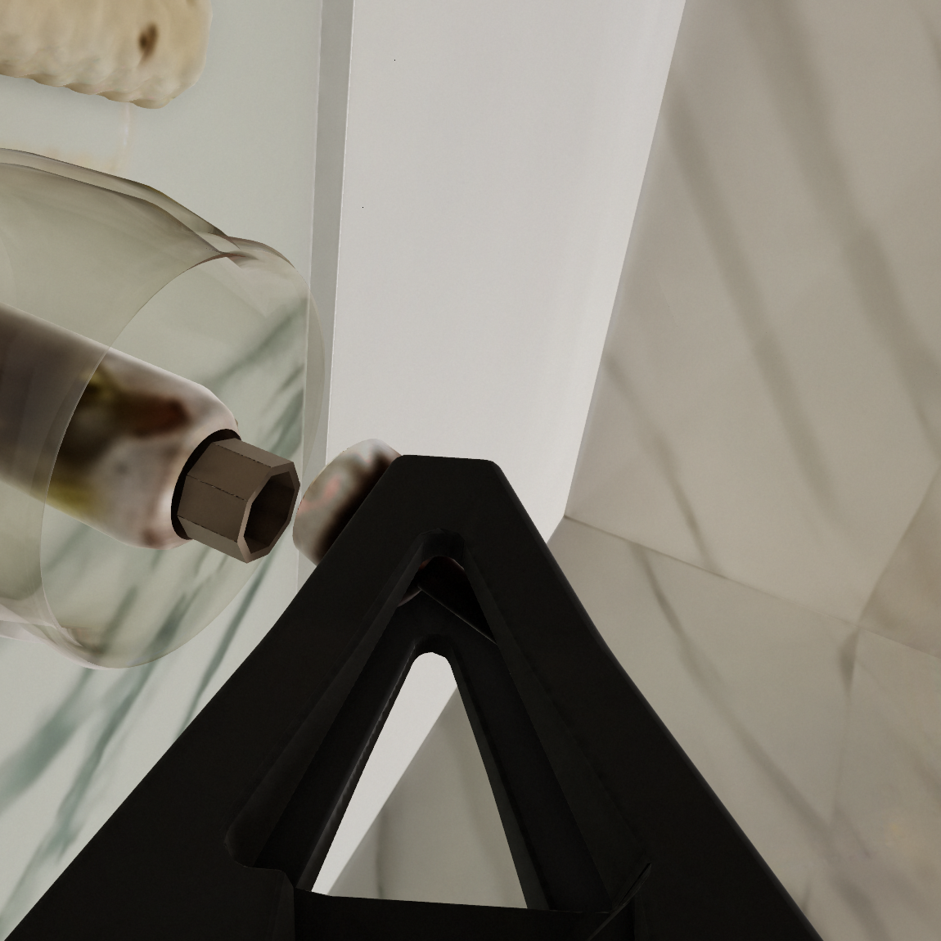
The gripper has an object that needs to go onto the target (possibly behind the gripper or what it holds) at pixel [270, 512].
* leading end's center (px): (337, 492)
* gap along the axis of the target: 6.1 mm
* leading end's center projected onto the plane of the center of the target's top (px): (303, 478)
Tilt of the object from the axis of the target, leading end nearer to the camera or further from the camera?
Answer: further
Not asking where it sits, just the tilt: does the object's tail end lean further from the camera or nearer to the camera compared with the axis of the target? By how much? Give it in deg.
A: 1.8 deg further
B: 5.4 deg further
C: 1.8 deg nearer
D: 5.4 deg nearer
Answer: D
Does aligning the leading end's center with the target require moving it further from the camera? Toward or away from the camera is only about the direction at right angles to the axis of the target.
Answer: no
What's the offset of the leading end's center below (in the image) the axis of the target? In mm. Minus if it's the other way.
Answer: -6.4
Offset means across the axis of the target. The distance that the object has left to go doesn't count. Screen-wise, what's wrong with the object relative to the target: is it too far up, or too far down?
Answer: It's too far up on the screen.
